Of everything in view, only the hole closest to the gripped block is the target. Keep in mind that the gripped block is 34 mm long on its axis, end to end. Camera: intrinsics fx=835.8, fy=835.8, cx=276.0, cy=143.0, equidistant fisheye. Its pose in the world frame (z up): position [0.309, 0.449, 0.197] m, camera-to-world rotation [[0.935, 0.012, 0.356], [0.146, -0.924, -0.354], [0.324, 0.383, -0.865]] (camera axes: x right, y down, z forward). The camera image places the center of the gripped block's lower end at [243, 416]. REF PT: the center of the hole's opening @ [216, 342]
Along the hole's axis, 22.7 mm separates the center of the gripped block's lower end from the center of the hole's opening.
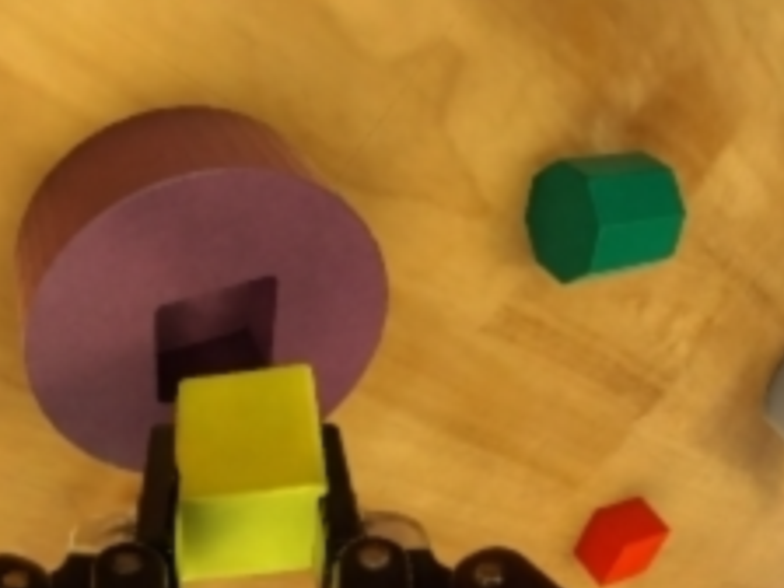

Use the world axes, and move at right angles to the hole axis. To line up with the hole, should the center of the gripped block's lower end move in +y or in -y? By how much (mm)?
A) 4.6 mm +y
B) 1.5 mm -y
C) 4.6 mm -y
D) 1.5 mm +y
A

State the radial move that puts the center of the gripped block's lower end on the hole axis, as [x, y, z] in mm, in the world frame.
[-0.6, 4.6, 0.0]

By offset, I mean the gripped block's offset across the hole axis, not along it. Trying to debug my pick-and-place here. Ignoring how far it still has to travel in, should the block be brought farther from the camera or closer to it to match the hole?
Closer

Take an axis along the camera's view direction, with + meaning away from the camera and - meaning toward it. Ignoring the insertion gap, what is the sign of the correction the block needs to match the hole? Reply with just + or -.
-

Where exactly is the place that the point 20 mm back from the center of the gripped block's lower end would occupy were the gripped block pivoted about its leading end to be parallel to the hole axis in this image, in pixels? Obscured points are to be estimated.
[272, 477]

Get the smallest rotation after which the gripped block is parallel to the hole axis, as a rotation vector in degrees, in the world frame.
[-5, 15, 0]

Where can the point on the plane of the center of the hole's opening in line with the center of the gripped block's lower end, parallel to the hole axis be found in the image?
[216, 357]

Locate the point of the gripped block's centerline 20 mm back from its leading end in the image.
[246, 483]

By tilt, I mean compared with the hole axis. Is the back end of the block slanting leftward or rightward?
It slants leftward.
